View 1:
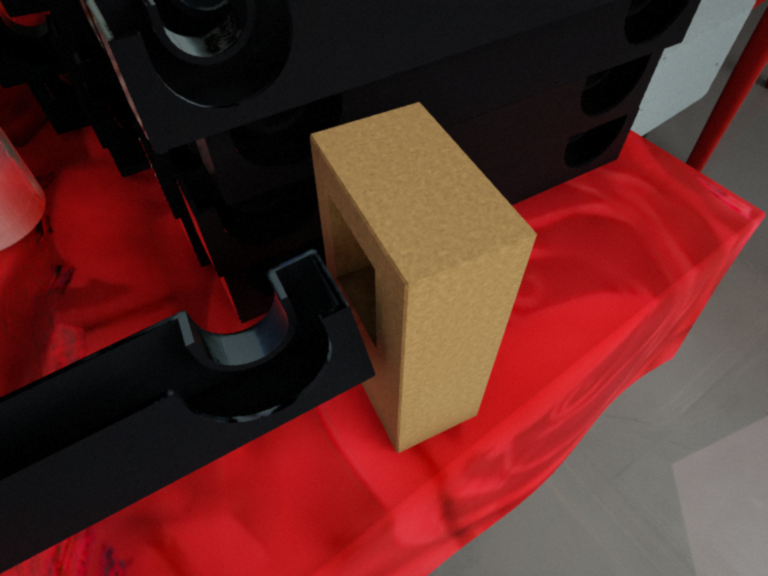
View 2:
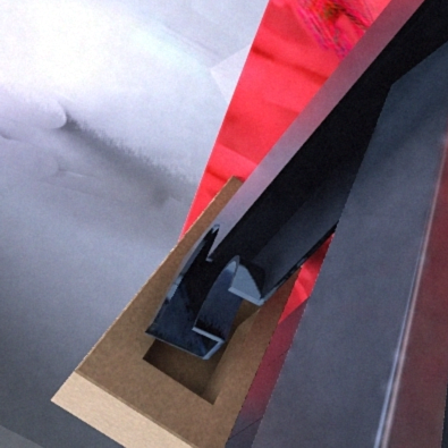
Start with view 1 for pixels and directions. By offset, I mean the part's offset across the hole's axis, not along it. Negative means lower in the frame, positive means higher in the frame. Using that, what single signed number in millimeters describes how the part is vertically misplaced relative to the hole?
-8.8 mm

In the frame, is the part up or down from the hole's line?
It's down from the line in the frame.

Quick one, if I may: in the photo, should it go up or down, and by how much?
Up, 8.8 mm

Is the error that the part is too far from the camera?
No

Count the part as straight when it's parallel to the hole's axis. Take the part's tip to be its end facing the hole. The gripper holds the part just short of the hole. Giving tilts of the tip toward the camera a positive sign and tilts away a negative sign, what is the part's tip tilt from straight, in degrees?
+6°

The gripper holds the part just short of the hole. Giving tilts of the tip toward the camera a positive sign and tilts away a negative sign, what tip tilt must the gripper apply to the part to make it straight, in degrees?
-6°

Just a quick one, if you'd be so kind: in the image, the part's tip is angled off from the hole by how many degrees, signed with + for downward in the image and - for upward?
-5°
